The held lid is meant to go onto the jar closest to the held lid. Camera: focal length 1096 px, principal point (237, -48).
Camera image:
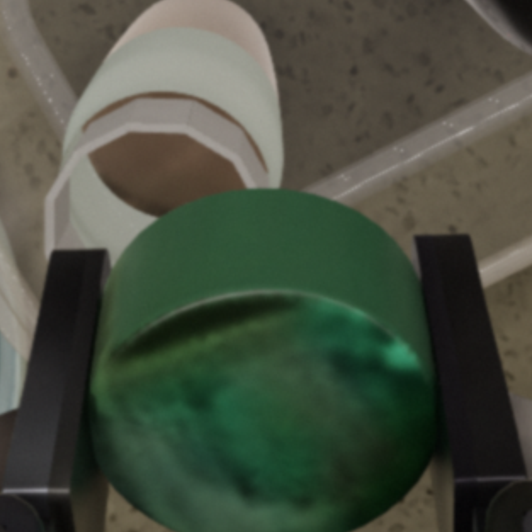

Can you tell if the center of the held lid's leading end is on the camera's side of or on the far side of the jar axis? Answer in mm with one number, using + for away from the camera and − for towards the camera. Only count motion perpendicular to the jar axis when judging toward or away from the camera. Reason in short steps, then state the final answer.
Leading end at (262, 318), jar at (155, 231)
Gap along the axis ≈ 33.1 mm
Pushed straight on, it lands at (264, 220)
Its miss has a component of 27.1 px towards the camera
Scale that way ≈ 6.05 px/mm
Offset = 27.1 / 6.05 = 4.5 mm
Answer: -4.5
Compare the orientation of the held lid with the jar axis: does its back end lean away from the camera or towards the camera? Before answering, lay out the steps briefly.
If it were straight, the held lid would be seen about 26° from end-on
It's seen about 44° from end-on
Its back end leans 44 - 26 = 18° away from the camera, so its leading end points towards the camera
Answer: away
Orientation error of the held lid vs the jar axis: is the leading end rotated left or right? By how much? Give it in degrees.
left, 3°
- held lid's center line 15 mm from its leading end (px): (263, 414)
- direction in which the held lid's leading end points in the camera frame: [0.02, -0.44, 0.90]
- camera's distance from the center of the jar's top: 17.9 cm
